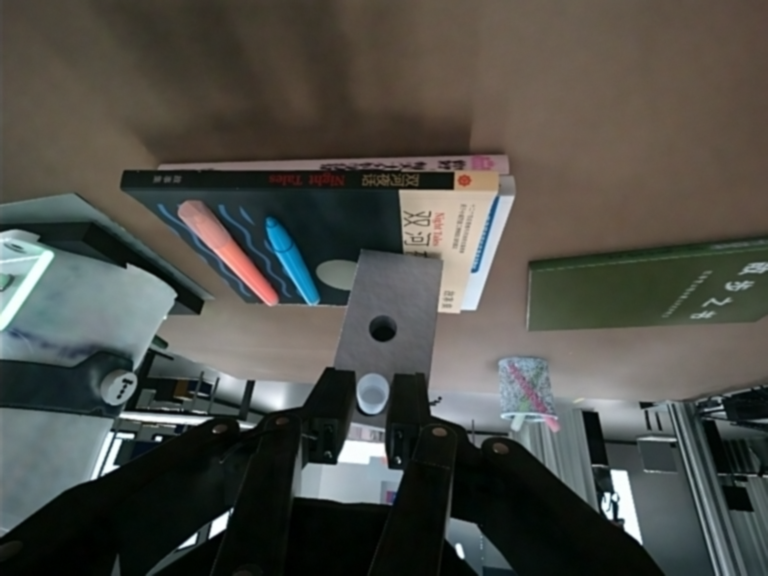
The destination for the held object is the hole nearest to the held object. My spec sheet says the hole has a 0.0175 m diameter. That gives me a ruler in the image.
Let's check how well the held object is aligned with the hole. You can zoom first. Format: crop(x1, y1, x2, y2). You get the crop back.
crop(320, 370, 420, 470)
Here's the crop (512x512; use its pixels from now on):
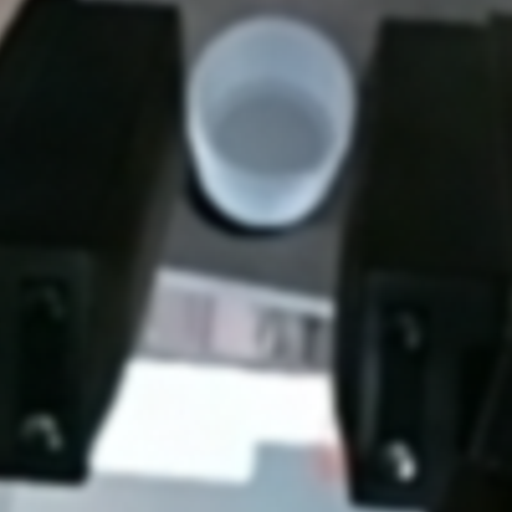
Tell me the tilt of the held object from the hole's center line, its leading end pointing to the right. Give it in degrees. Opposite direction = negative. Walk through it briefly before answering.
Leading end at (267, 150)
30 mm back along its center line: (271, 102)
If it were straight, that would be at (248, 100)
The difference has a component of 22.8 px to the right
At about 10.64 px/mm, that's 22.8 / 10.64 = 2.1 mm
Its rear end leans asin(2.1 / 30) = 4° that way, so its leading end points to the left
Final answer: -4
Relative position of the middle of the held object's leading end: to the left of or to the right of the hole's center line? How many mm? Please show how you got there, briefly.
Leading end at (267, 150), hole at (252, 152)
Gap along the axis ≈ 1.6 mm
Pushed straight in, it lands at (268, 153)
Its miss has a component of 16.6 px to the right
Scale that way ≈ 9.07 px/mm
Offset = 16.6 / 9.07 = 1.8 mm
Final answer: right, 1.8 mm
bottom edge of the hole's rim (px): (250, 237)
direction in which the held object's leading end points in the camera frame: [-0.04, 0.44, 0.89]
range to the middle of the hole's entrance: 20.2 cm
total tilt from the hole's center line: 4°
